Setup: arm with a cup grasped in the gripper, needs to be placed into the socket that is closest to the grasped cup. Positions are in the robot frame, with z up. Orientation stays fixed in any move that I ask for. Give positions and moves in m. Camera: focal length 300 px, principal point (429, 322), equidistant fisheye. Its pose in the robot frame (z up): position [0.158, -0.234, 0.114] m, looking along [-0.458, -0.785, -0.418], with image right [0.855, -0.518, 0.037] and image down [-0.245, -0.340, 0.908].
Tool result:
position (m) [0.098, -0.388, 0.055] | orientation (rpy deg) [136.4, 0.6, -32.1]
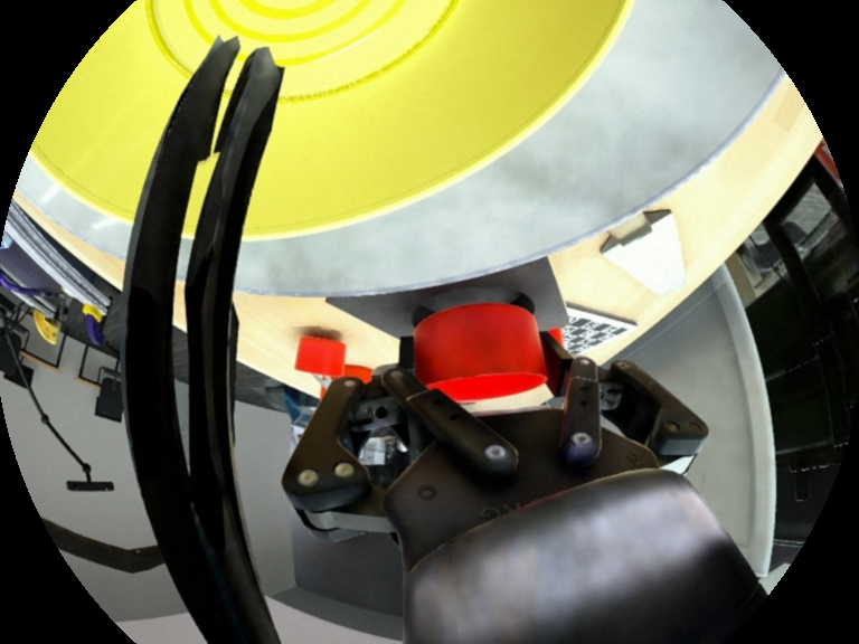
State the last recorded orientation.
[136.4, 0.6, -32.1]

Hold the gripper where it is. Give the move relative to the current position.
[0.000, 0.000, 0.000]
